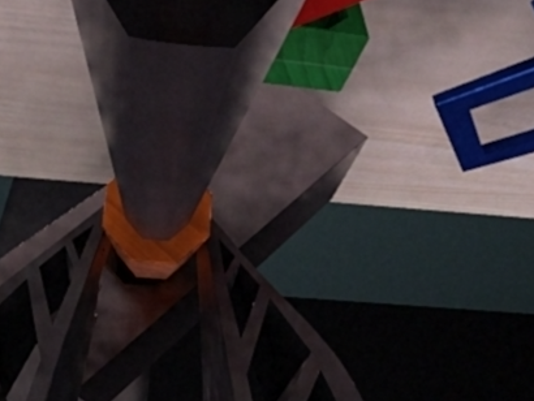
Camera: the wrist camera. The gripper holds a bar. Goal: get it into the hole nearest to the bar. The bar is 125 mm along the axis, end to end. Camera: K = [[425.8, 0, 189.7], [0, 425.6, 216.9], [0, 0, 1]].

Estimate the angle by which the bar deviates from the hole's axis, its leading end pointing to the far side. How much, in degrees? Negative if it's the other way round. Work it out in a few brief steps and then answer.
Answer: If it were straight, the bar would be seen about 27° from end-on
It's seen about 8° from end-on
Its tail end leans 27 - 8 = 19° to the near side, so its leading end points to the far side
Answer: 19
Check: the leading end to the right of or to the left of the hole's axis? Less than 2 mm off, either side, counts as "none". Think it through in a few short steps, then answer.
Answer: Leading end at (154, 243), hole at (143, 251)
Gap along the axis ≈ 4.0 mm
Pushed straight in, it lands at (154, 250)
Its miss has a component of 11.8 px right
Scale that way ≈ 3.92 px/mm
Offset = 11.8 / 3.92 = 3.0 mm
Answer: Right
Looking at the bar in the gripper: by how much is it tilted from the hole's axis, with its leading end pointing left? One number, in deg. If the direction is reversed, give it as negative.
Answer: 1
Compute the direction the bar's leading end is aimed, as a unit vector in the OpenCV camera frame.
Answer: [-0.10, 0.20, 0.97]
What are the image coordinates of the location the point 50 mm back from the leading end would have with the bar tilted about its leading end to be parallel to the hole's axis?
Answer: (139, 90)
